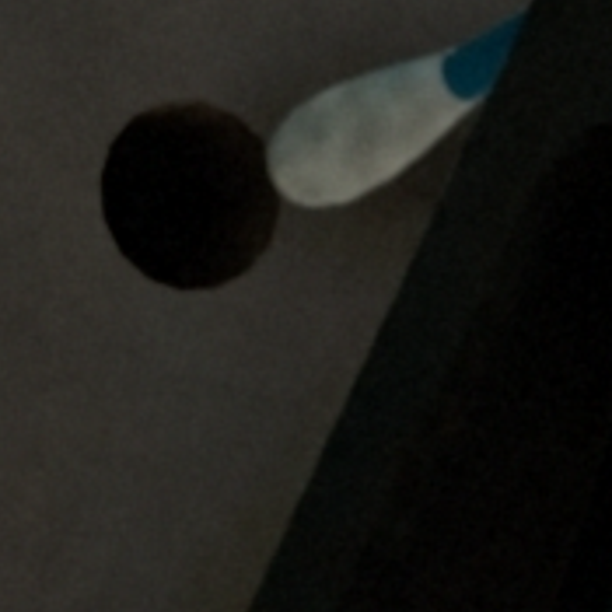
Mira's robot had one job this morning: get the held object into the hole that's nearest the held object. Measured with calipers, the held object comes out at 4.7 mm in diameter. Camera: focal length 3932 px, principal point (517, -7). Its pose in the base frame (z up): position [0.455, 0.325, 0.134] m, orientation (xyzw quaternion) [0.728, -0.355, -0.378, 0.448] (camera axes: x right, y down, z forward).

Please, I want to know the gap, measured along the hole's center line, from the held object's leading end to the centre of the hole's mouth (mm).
10.5 mm
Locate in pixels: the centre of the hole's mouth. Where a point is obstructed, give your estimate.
(191, 194)
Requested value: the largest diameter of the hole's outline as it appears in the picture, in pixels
195 px
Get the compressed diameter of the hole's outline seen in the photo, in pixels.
176 px
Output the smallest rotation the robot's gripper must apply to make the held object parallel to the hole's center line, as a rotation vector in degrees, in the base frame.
[0, -10, 4]
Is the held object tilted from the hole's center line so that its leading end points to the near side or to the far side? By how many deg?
Near side, 9°
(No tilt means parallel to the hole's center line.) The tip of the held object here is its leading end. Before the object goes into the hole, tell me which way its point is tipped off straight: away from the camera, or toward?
Toward
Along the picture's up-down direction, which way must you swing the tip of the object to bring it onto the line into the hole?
Upward
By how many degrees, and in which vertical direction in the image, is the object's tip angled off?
6° down
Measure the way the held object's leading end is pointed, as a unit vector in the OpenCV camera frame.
[-0.55, 0.32, 0.77]
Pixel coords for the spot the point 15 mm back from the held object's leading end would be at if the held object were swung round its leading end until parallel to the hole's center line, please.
(439, 121)
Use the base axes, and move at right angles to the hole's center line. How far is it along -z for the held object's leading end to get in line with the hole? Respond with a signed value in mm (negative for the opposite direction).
0.2
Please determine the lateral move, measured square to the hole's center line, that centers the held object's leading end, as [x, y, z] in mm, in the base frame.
[0.0, 0.5, -0.2]
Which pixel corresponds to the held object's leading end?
(290, 172)
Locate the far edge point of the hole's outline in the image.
(275, 166)
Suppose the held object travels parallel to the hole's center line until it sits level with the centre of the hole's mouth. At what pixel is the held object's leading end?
(199, 203)
